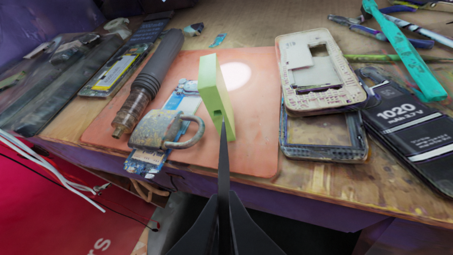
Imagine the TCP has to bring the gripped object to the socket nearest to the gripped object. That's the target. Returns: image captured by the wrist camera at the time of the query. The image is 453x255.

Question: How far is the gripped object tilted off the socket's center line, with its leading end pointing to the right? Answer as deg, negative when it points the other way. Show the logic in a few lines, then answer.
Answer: Leading end at (223, 116)
50 mm back along its center line: (223, 174)
If it were straight, that would be at (225, 174)
The difference has a component of 1.8 px to the left
At about 1.52 px/mm, that's 1.8 / 1.52 = 1.2 mm
Its back end leans asin(1.2 / 50) = 1° that way, so its leading end points to the right
Answer: 1
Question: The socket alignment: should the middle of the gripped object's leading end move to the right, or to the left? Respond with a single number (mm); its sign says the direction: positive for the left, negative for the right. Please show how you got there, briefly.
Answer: Leading end at (223, 116), socket at (217, 113)
Gap along the axis ≈ 1.4 mm
Pushed straight in, it lands at (223, 115)
Its miss has a component of 6.0 px to the right
Scale that way ≈ 1.22 px/mm
Offset = 6.0 / 1.22 = 4.9 mm
Answer: 4.9
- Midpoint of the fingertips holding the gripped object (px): (223, 201)
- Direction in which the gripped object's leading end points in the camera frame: [-0.01, -0.81, 0.59]
